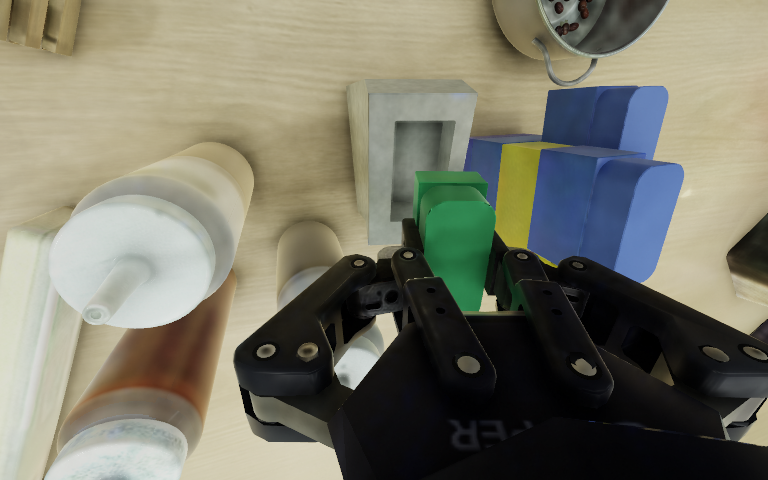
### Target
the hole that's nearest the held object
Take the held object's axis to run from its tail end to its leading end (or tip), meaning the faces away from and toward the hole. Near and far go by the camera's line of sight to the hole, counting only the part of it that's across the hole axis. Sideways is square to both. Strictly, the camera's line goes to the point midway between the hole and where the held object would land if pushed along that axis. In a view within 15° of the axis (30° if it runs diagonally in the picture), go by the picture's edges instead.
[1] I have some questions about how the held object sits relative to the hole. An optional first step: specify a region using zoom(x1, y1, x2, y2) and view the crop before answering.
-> zoom(270, 0, 560, 290)
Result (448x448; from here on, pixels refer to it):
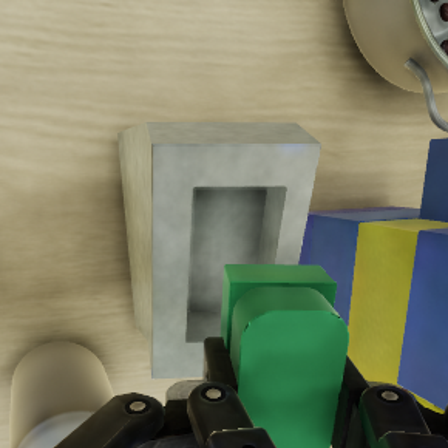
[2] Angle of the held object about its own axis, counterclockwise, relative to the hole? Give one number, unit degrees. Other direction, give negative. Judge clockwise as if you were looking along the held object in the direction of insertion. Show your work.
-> Across its leading end, its midline runs from (219, 353) to (308, 354)
Matched to the hole, that would run from (219, 353) to (308, 354)
So it's rolled about 0°
=> 0
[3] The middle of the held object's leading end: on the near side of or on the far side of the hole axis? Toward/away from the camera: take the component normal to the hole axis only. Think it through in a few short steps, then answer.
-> Leading end at (263, 354), hole at (231, 271)
Gap along the axis ≈ 34.5 mm
Pushed straight in, it lands at (243, 302)
Its miss has a component of 32.8 px to the far side
Scale that way ≈ 2.18 px/mm
Offset = 32.8 / 2.18 = 15.0 mm
=> Far side
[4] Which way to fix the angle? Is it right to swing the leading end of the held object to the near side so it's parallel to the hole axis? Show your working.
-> If it were straight, the held object would be seen about 40° from end-on
It's seen about 27° from end-on
Its tail end leans 40 - 27 = 13° to the near side, so its leading end points to the far side
=> Yes
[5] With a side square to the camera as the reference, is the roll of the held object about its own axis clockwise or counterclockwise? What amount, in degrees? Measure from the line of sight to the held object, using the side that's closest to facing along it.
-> Clockwise, 23°
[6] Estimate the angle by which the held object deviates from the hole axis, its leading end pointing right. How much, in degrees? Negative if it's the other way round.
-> +1
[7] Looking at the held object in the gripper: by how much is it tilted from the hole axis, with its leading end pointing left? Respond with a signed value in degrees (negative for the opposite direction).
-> -1
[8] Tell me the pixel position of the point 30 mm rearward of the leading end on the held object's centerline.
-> (280, 397)
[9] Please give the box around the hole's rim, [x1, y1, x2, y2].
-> [185, 185, 287, 342]
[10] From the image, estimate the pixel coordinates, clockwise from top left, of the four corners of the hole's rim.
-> (192, 186), (287, 185), (262, 339), (185, 342)
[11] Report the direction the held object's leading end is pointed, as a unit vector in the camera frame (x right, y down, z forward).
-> [-0.01, -0.45, 0.89]
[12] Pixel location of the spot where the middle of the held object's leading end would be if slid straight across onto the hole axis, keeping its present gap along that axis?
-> (251, 321)
